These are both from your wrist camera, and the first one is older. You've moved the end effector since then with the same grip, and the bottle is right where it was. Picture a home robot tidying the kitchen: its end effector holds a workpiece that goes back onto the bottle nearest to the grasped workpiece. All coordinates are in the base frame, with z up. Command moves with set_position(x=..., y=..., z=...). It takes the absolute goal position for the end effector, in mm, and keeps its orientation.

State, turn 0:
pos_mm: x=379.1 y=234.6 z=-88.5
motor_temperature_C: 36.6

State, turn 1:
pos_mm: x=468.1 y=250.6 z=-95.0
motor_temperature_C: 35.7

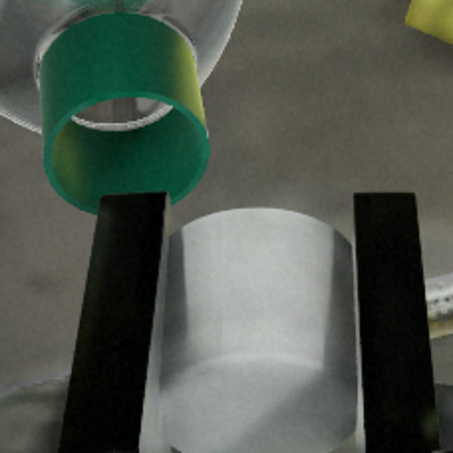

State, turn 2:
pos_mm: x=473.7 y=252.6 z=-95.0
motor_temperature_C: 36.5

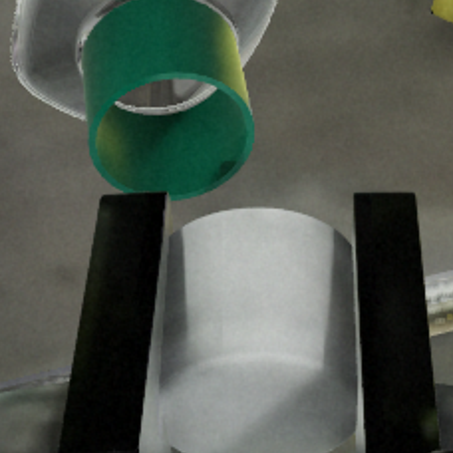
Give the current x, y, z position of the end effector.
x=473.7 y=252.6 z=-95.0
